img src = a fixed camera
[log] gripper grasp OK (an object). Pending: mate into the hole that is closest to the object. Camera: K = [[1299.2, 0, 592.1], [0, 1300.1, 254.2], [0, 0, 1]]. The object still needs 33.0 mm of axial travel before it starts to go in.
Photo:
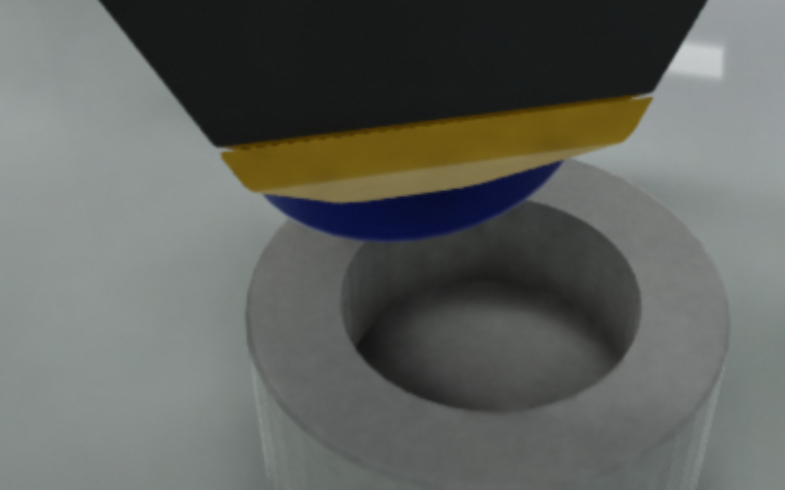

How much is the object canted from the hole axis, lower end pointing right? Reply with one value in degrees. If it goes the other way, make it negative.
8
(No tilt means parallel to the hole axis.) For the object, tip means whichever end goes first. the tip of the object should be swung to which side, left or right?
left
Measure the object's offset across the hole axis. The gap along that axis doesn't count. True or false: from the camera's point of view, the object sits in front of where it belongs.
True
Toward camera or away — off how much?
2 mm toward the camera.
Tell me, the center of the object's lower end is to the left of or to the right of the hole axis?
Left
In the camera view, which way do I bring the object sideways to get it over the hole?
To the right
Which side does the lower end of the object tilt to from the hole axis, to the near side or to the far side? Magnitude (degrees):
Far side, 3 deg
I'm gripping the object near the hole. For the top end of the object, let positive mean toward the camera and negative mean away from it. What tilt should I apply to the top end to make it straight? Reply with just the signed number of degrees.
-3
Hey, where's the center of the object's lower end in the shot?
(415, 127)
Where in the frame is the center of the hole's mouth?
(492, 294)
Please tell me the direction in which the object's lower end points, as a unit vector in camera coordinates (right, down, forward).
[0.06, 0.68, 0.73]
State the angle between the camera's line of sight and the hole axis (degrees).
45 deg
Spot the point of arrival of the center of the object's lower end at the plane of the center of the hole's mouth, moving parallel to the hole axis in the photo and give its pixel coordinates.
(417, 305)
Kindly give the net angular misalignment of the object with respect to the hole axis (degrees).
9 deg
